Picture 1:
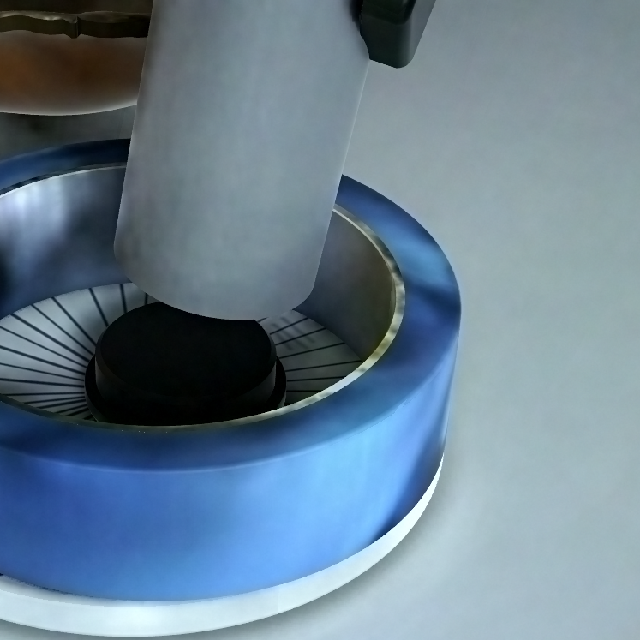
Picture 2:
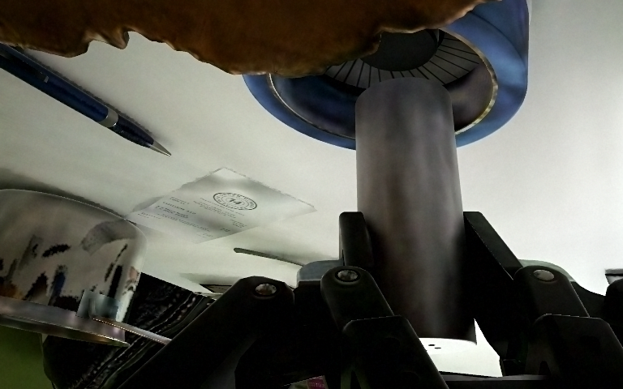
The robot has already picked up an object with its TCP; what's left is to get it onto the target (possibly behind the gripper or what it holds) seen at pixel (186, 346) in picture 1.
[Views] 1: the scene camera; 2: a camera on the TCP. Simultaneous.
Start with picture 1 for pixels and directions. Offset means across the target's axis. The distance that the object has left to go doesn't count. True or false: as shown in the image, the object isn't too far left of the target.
True

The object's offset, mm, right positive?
4 mm

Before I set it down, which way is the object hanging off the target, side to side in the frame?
Right

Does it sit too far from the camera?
No.

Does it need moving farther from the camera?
Yes.

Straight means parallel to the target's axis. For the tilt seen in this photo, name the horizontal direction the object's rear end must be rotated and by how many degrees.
Left, 9°

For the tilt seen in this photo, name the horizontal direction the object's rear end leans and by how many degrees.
Right, 9°

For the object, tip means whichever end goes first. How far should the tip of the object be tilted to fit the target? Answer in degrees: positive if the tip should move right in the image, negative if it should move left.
+9°
